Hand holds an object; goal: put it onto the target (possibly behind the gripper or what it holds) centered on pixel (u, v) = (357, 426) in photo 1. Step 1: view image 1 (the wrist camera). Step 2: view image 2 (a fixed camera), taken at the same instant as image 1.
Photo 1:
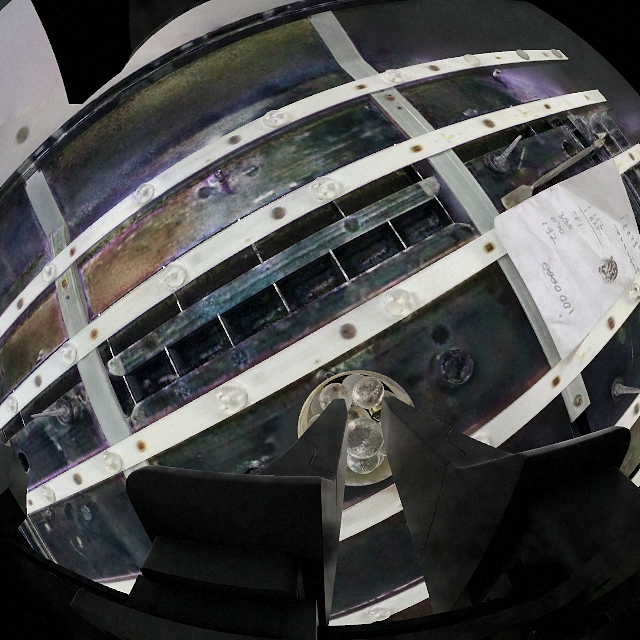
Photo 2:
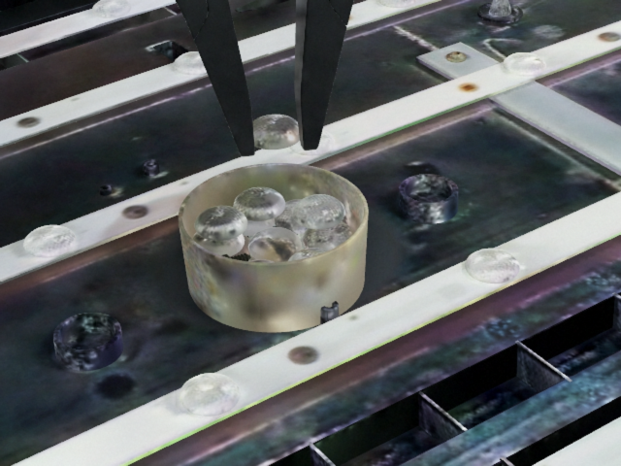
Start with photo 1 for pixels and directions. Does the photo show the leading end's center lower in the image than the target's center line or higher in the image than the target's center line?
higher

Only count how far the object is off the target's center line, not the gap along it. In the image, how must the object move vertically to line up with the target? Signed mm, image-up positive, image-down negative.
-3.6 mm

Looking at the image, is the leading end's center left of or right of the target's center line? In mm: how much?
left, 1.1 mm

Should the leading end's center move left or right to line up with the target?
right
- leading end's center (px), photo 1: [362, 437]
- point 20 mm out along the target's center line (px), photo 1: [361, 436]
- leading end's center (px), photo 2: [274, 136]
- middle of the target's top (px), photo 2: [274, 236]
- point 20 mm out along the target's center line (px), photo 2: [271, 177]
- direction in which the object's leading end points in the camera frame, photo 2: [0.04, 0.83, 0.55]
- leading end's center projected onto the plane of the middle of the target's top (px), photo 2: [279, 242]
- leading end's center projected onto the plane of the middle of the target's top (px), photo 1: [354, 419]
